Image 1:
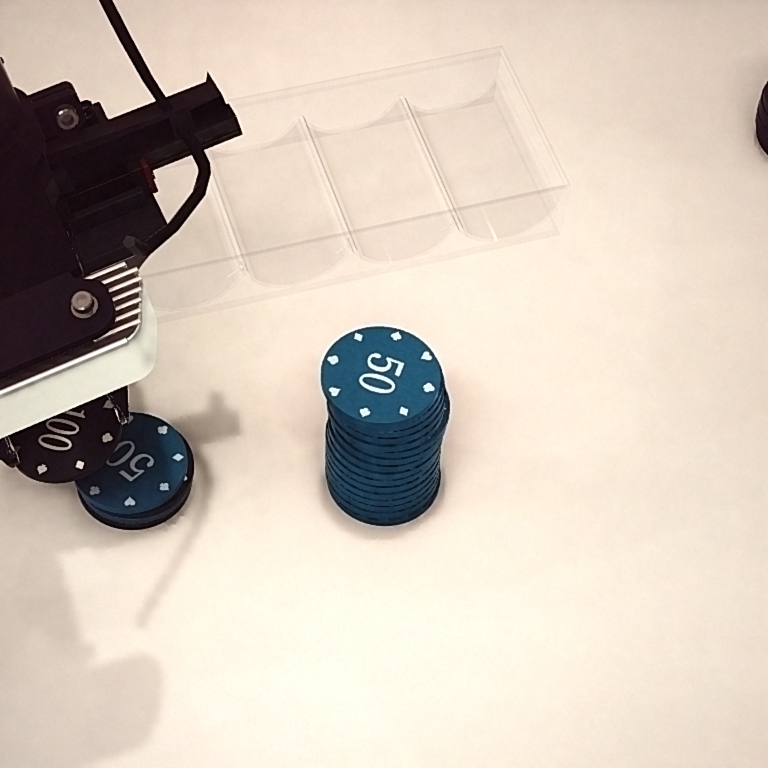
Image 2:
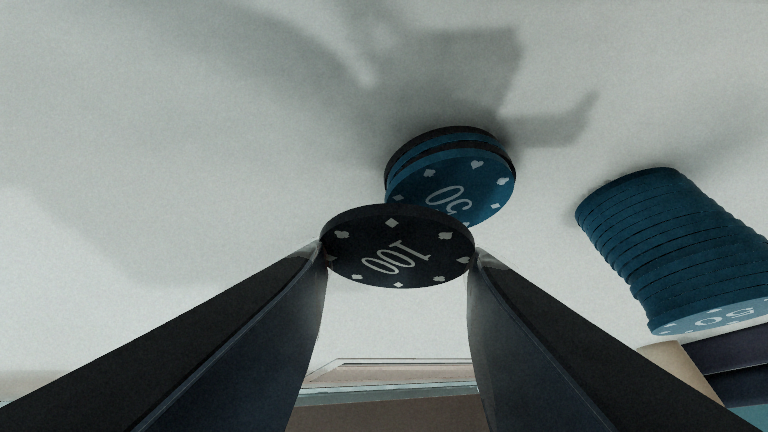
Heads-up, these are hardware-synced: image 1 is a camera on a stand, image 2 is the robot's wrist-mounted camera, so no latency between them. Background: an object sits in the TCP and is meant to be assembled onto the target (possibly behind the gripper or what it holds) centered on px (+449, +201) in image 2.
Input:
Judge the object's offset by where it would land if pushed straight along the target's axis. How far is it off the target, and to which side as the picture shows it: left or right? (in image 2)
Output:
17 mm to the left
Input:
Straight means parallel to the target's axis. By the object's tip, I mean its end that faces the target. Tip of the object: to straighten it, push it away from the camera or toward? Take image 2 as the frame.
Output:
Toward
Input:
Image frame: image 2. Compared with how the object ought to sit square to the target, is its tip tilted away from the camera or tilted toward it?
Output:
Away from the camera
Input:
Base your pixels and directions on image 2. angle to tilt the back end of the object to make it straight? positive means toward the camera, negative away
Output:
-2°
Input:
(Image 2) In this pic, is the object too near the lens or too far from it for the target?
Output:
Too near
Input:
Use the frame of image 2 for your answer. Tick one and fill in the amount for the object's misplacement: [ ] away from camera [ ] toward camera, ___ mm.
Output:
Toward camera, 10 mm
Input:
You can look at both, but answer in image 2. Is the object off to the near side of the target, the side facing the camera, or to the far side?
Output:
near
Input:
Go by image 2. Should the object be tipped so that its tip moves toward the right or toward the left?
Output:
Its tip should move toward the left.
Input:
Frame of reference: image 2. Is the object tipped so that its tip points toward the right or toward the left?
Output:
Its tip points toward the right.
